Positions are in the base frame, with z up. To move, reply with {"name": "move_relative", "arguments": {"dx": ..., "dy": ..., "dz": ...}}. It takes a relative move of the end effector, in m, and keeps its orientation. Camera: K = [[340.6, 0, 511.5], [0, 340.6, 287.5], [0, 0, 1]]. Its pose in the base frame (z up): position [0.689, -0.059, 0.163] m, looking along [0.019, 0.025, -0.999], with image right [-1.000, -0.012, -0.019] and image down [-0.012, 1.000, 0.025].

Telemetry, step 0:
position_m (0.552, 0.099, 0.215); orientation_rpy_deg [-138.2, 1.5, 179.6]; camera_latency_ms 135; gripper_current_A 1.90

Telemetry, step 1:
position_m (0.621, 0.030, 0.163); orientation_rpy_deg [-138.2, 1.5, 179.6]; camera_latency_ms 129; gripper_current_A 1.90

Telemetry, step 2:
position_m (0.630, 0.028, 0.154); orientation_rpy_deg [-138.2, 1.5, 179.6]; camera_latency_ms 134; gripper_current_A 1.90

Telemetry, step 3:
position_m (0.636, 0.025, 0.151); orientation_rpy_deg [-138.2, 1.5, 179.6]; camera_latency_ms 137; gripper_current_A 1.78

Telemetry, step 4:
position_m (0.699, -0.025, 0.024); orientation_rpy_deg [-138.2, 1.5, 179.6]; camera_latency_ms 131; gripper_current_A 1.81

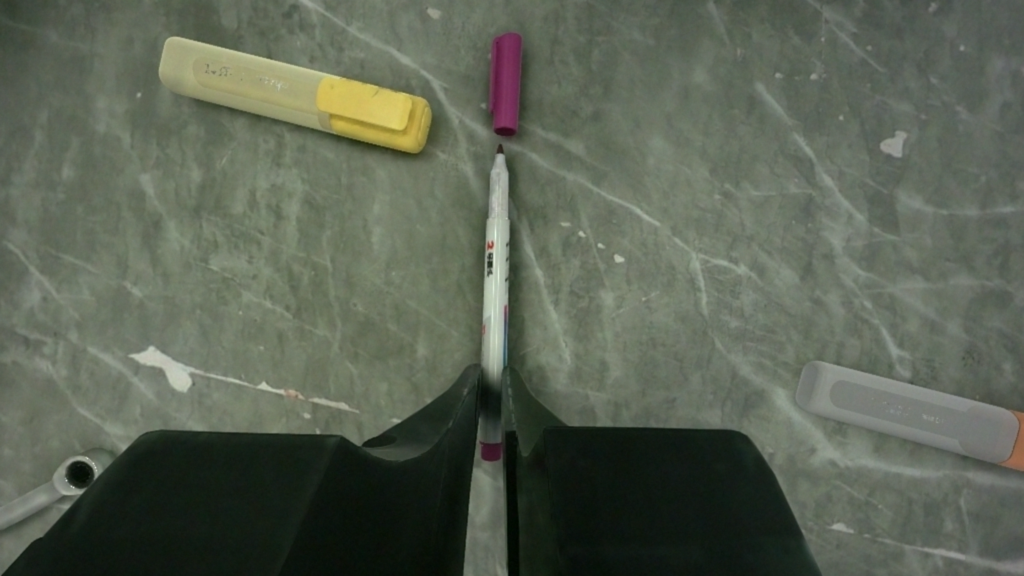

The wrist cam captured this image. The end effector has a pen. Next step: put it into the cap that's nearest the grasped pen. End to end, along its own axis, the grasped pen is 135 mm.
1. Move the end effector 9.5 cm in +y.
{"name": "move_relative", "arguments": {"dx": 0.000, "dy": 0.095, "dz": 0.000}}
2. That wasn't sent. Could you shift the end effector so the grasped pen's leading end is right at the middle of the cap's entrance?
{"name": "move_relative", "arguments": {"dx": -0.002, "dy": -0.006, "dz": -0.002}}
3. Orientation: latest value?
[-138.2, 1.5, 179.6]
